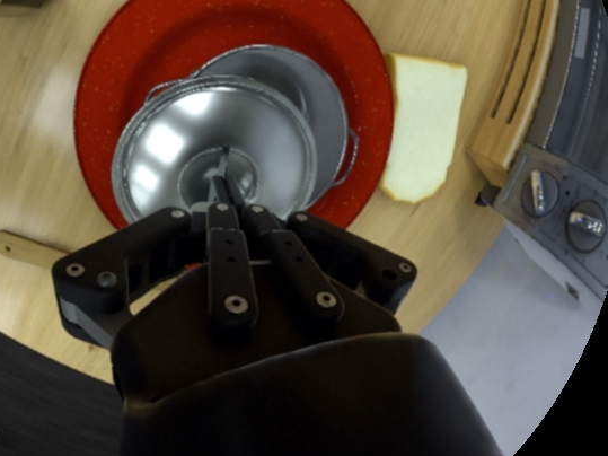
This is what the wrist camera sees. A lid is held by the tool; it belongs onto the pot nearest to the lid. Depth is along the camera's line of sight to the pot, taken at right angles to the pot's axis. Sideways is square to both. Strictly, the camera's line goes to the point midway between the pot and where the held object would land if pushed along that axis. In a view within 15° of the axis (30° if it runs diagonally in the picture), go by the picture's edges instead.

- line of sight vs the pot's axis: 23°
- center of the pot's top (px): x=263, y=144
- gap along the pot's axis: 11 mm
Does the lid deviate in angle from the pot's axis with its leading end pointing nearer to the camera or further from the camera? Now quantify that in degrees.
nearer, 6°
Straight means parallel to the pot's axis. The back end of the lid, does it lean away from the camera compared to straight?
Yes
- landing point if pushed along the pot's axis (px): x=215, y=171
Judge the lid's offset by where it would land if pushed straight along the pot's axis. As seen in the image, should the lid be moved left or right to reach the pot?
Right
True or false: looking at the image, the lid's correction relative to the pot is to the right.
True
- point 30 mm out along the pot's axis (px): x=277, y=161
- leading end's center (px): x=217, y=178
